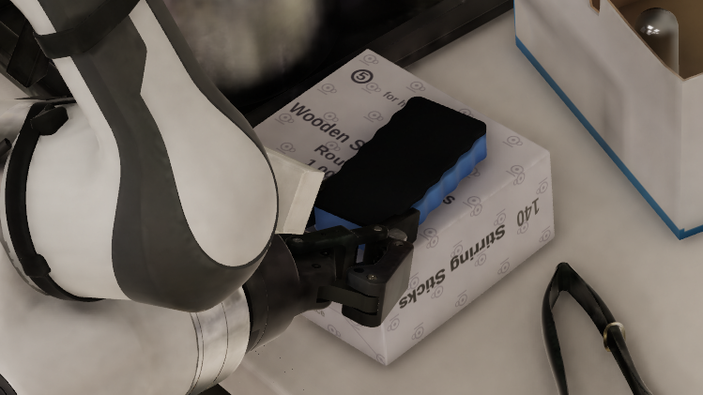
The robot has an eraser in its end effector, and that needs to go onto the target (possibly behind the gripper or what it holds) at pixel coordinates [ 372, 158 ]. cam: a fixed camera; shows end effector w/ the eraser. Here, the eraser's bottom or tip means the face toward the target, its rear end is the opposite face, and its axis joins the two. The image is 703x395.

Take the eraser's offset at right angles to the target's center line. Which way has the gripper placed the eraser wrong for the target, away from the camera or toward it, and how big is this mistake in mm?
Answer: Toward the camera, 32 mm.

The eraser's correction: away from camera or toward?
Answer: Away from the camera.

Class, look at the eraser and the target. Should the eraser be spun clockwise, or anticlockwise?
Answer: clockwise

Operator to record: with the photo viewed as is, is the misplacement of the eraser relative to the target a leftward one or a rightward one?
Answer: Rightward

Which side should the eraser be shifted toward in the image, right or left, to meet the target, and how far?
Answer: Left, 15 mm

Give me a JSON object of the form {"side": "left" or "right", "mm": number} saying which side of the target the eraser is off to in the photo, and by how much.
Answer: {"side": "right", "mm": 15}
